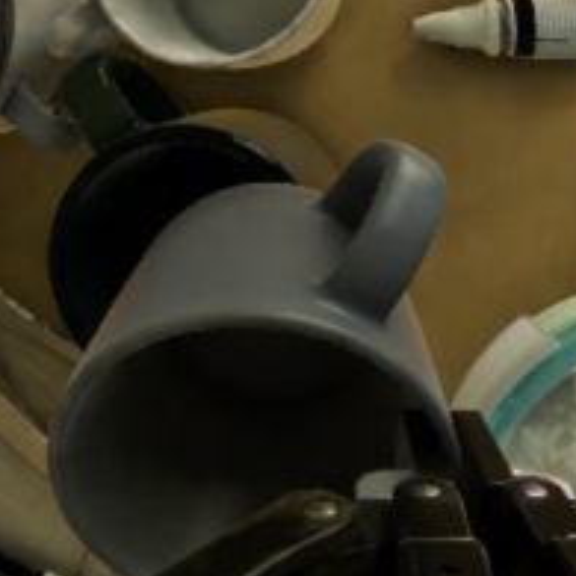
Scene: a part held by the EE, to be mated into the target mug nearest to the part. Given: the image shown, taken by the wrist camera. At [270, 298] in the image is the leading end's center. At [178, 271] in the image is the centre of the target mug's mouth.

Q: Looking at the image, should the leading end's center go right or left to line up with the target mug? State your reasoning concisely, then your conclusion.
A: Leading end at [270, 298], target mug at [178, 271]
Gap along the axis ≈ 13.6 mm
Pushed straight in, it lands at [277, 285]
Its miss has a component of 98.8 px right
Scale that way ≈ 3.06 px/mm
Offset = 98.8 / 3.06 = 32.3 mm
Final answer: Left
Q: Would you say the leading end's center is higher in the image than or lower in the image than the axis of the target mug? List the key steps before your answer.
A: Leading end at [270, 298], target mug at [178, 271]
Gap along the axis ≈ 13.6 mm
Pushed straight in, it lands at [277, 285]
Its miss has a component of 14.0 px down in the image
Scale that way ≈ 3.01 px/mm
Offset = 14.0 / 3.01 = 4.7 mm
Final answer: Lower
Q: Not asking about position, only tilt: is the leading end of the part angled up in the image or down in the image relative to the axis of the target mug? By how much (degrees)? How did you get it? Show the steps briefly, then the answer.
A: Leading end at [270, 298]
50 mm back along its center line: [260, 399]
If it were straight, that would be at [237, 359]
The difference has a component of 41.7 px down in the image
At about 3.82 px/mm, that's 41.7 / 3.82 = 10.9 mm
Its rear end leans asin(10.9 / 50) = 13° that way, so its leading end points up in the image
Final answer: 13 degrees up
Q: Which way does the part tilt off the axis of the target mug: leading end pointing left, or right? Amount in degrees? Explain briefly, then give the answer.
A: Leading end at [270, 298]
50 mm back along its center line: [260, 399]
If it were straight, that would be at [237, 359]
The difference has a component of 20.0 px right
At about 4.07 px/mm, that's 20.0 / 4.07 = 4.9 mm
Its rear end leans asin(4.9 / 50) = 6° that way, so its leading end points left
Final answer: 6 degrees left
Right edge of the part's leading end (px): [396, 295]
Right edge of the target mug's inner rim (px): [311, 272]
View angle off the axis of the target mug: 22 degrees
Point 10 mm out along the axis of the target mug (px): [169, 280]
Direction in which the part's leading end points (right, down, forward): [-0.01, -0.65, 0.76]
